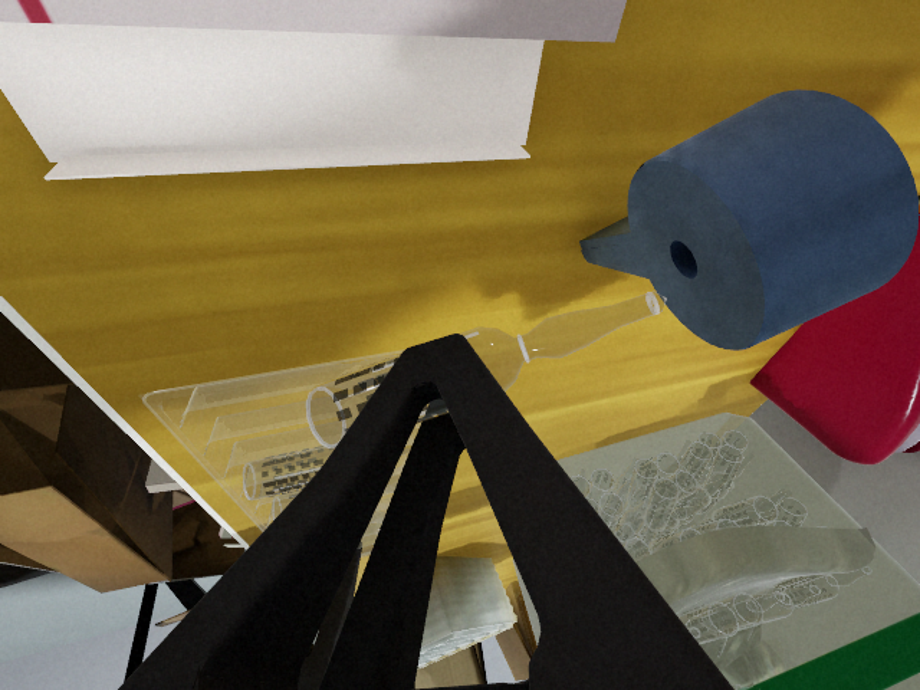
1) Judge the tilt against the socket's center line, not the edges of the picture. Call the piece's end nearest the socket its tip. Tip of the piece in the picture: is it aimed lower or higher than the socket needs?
lower

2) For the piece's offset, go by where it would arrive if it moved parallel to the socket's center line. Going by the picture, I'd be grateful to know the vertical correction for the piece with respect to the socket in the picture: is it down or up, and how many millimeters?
Up, 5.6 mm

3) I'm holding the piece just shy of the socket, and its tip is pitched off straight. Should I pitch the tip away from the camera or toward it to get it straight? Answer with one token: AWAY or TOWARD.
AWAY

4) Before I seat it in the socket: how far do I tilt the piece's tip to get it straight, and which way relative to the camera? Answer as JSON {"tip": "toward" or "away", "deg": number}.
{"tip": "away", "deg": 3}

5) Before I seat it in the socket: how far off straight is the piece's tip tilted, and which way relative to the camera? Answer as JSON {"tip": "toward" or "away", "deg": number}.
{"tip": "toward", "deg": 3}

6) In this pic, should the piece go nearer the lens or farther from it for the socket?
Nearer
